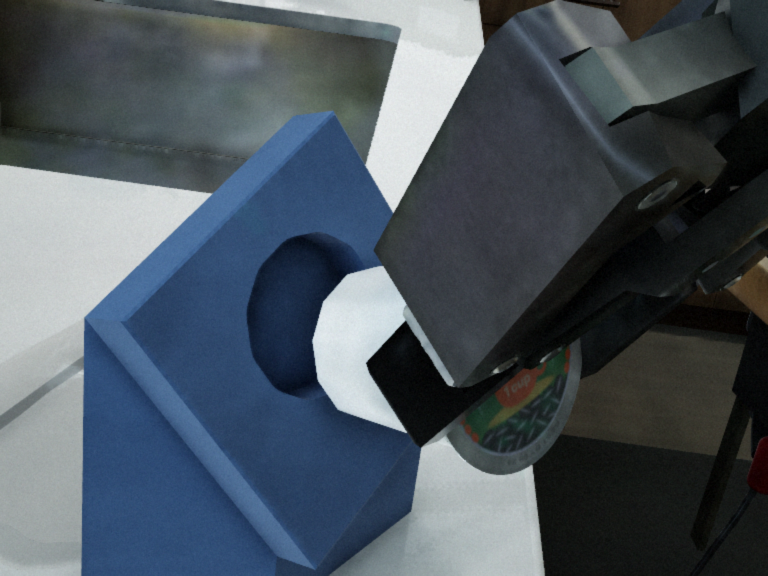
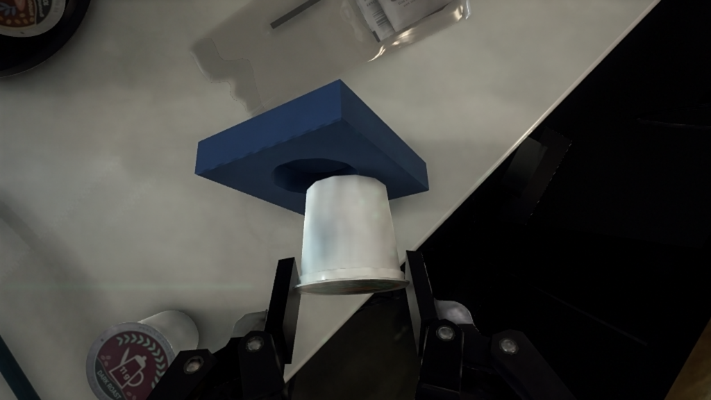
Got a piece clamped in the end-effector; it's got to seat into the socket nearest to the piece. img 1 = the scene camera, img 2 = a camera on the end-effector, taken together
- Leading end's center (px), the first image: (368, 342)
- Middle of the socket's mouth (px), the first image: (314, 315)
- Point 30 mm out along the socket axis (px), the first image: (403, 323)
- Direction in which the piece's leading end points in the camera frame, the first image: [-0.69, -0.03, 0.72]
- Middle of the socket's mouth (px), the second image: (315, 178)
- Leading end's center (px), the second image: (346, 190)
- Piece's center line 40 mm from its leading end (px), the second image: (350, 275)
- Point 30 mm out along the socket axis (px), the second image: (316, 243)
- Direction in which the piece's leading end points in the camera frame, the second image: [-0.05, -0.94, 0.35]
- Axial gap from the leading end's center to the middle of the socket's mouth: 2.6 mm
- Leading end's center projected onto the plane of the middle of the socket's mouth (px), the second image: (346, 184)
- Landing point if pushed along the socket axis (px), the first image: (361, 342)
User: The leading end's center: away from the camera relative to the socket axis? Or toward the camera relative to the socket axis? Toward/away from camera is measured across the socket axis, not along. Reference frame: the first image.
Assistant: Away
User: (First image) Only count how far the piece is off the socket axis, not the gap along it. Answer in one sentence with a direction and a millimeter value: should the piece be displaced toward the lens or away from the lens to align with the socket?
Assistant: It should be displaced 15.7 mm toward the lens.
